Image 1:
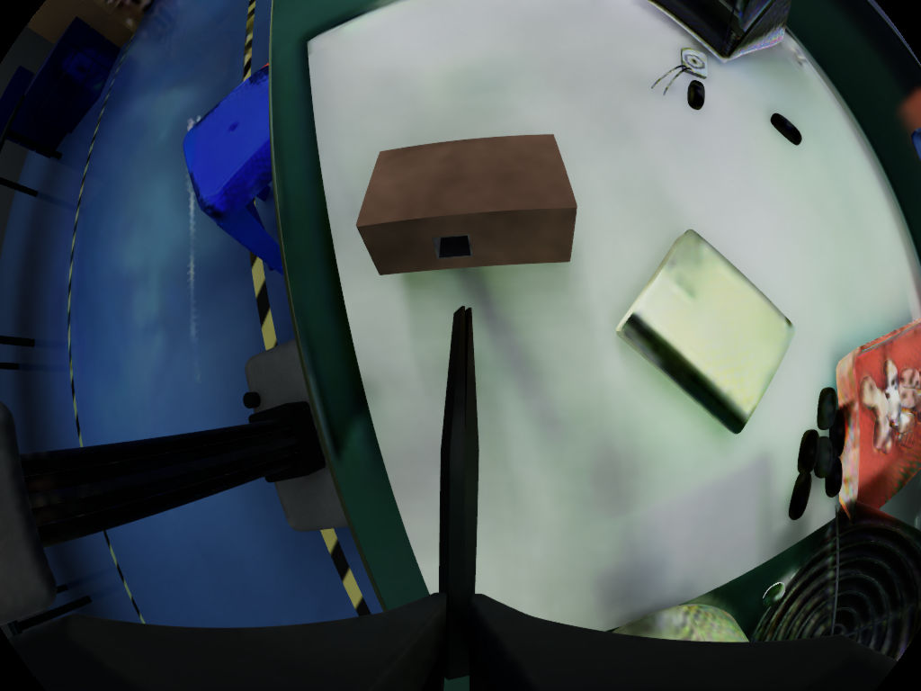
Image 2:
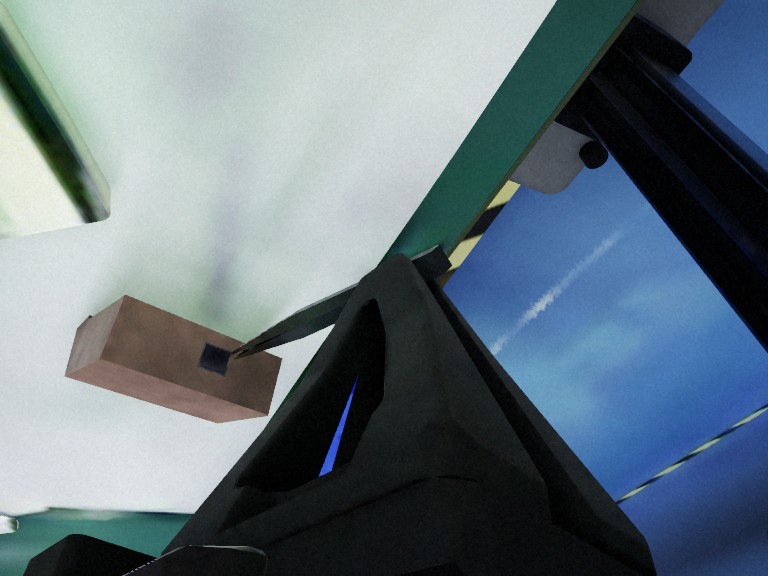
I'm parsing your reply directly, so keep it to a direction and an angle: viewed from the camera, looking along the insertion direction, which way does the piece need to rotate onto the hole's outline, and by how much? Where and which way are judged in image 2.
counterclockwise 37°

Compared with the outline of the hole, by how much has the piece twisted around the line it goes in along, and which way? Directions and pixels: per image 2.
Clockwise, 37°.

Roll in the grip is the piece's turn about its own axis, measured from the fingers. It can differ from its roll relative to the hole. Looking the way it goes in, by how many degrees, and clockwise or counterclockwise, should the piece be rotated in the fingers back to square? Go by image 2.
It should be rotated 30° counterclockwise back to square.

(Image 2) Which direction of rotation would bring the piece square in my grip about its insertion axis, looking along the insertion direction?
Counterclockwise

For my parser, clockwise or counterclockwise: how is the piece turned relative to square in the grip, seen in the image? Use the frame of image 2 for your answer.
clockwise

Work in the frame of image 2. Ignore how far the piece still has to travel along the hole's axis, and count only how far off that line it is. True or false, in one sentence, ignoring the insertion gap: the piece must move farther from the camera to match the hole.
True, it must move farther from the camera.

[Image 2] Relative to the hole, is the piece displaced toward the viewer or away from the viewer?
Toward the viewer

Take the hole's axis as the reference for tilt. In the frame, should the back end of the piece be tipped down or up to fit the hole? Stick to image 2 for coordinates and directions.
down

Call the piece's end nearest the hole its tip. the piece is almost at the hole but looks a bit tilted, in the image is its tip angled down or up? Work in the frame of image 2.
its tip is angled down.

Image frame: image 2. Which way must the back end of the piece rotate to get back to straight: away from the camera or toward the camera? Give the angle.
Toward the camera, 4°
